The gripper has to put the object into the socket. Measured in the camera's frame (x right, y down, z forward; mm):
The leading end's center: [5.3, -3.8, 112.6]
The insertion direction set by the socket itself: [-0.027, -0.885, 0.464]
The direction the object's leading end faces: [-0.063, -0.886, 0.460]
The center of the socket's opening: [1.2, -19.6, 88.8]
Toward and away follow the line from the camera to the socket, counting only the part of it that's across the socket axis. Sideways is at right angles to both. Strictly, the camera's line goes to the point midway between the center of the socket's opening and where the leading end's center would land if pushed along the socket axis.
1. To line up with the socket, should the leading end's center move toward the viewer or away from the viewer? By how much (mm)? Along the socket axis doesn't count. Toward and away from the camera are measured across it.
Toward, 29 mm

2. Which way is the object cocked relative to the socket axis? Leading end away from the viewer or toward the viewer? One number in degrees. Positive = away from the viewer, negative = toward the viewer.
0

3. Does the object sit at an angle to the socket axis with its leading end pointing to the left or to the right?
Left

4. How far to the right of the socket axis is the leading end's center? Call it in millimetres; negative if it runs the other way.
2
